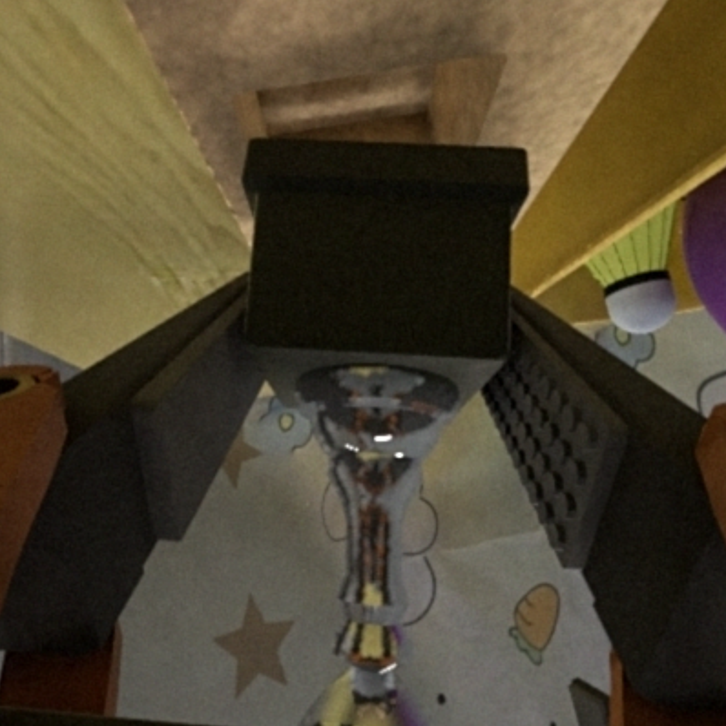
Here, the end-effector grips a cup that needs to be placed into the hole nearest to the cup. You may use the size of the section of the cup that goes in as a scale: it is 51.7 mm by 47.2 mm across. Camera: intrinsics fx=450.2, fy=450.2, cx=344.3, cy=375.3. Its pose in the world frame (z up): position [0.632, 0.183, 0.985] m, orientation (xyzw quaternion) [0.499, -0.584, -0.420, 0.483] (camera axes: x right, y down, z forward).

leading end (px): x=378, y=236
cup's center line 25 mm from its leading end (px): x=372, y=342
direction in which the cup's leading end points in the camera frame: [0.07, -0.95, 0.31]
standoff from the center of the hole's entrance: 16 mm
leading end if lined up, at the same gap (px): x=378, y=236
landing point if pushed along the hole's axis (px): x=366, y=170
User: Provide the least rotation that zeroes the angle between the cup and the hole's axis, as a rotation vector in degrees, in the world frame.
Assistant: [12, -8, 0]
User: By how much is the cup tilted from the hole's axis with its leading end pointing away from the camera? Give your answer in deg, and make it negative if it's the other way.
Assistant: +9.4
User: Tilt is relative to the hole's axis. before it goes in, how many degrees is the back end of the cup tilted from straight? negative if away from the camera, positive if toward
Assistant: +9.4°
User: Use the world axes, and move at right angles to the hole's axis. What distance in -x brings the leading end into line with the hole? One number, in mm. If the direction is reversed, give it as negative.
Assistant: 0
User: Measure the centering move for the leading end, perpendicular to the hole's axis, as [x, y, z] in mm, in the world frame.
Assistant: [-0.1, 0.0, 0.0]
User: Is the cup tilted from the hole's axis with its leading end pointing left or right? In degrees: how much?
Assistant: 10.8° right
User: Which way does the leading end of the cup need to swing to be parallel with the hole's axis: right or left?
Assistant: left
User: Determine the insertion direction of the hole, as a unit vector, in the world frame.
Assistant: [0.00, 0.00, -1.00]
